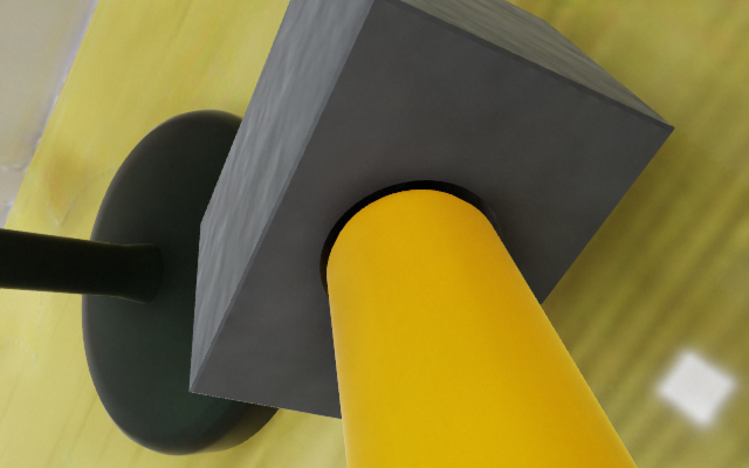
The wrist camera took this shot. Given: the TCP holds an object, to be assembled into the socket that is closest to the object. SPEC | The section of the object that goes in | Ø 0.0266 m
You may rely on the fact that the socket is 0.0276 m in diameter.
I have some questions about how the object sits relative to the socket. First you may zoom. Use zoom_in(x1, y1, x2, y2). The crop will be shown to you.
zoom_in(150, 68, 550, 468)
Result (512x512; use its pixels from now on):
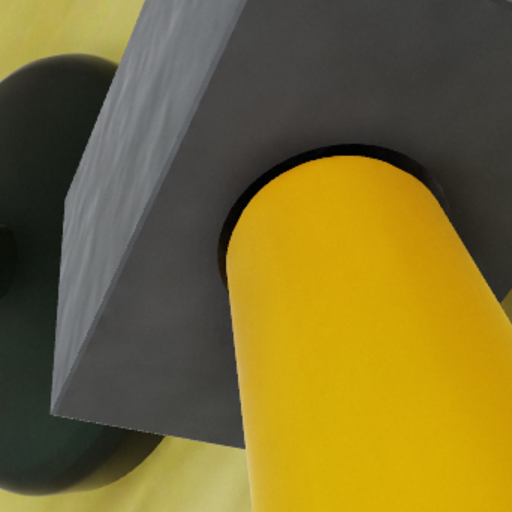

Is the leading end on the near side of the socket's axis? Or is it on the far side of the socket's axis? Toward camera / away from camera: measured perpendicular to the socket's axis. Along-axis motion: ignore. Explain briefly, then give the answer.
Leading end at (332, 240), socket at (336, 246)
Gap along the axis ≈ 1.7 mm
Pushed straight in, it lands at (329, 231)
Its miss has a component of 16.9 px to the near side
Scale that way ≈ 6.73 px/mm
Offset = 16.9 / 6.73 = 2.5 mm
So: Near side

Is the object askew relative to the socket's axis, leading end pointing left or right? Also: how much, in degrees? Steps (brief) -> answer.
Leading end at (332, 240)
20 mm back along its center line: (375, 366)
If it were straight, that would be at (378, 368)
The difference has a component of 2.9 px left
At about 10.72 px/mm, that's 2.9 / 10.72 = 0.3 mm
Its rear end leans asin(0.3 / 20) = 1° that way, so its leading end points right
So: 1 deg right

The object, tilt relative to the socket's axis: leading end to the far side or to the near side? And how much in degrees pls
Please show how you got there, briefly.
If it were straight, the object would be seen about 39° from end-on
It's seen about 38° from end-on
Its rear end leans 39 - 38 = 1° to the near side, so its leading end points to the far side
So: 1 deg to the far side
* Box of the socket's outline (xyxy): [217, 144, 450, 334]
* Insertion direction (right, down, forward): [-0.17, -0.57, 0.80]
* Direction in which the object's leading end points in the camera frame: [-0.15, -0.56, 0.81]
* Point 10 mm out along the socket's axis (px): (356, 303)
